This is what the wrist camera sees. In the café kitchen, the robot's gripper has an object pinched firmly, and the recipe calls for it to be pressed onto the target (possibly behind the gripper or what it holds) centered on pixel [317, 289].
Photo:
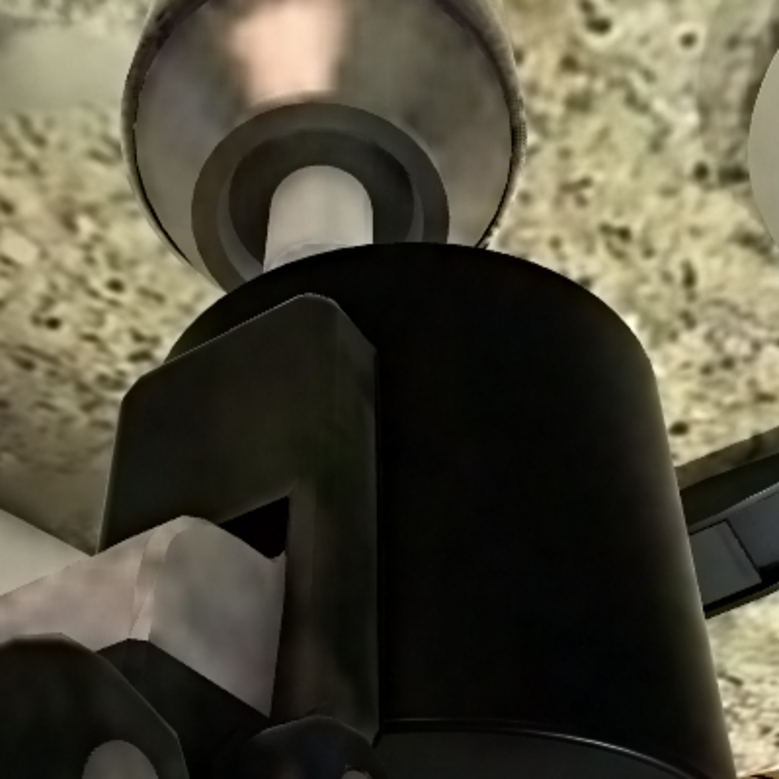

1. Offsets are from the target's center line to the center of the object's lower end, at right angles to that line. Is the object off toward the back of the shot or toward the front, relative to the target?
Toward the back
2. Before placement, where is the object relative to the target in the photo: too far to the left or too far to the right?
It's too far to the right.
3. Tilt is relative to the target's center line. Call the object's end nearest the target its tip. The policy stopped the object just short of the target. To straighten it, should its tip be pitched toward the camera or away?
Its tip should be pitched away from the camera.
